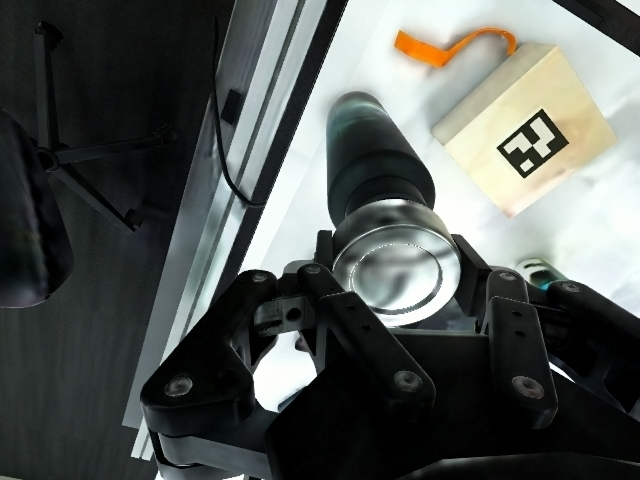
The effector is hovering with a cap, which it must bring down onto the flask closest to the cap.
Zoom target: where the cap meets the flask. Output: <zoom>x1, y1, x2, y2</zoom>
<zoom>230, 90, 460, 320</zoom>
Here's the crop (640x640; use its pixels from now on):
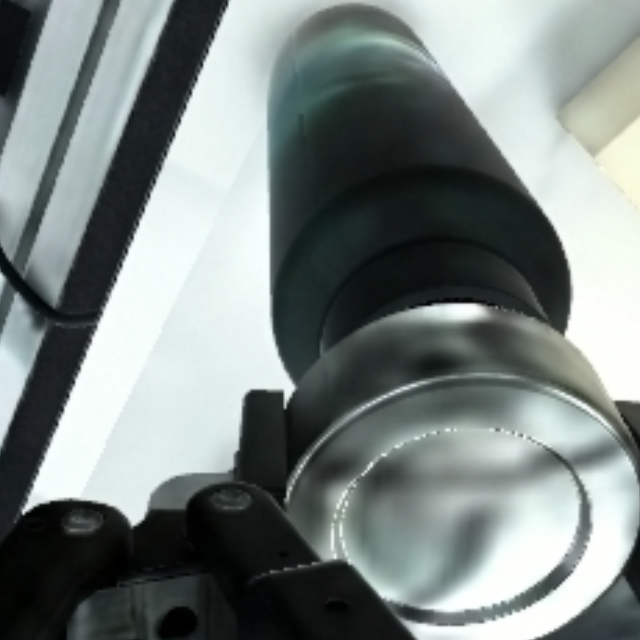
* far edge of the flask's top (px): (473,487)
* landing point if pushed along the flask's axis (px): (416,363)
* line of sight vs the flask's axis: 32°

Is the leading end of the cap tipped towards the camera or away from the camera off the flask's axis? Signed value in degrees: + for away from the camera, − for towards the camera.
-1

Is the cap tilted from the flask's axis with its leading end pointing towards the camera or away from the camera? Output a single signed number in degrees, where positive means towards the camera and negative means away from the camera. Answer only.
1
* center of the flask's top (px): (446,395)
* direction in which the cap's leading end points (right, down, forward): [0.02, -0.55, 0.83]
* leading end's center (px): (440,450)
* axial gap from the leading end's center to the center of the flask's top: 31 mm

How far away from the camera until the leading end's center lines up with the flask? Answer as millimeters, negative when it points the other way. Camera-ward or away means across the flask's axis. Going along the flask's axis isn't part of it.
9

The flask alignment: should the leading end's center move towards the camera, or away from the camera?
away
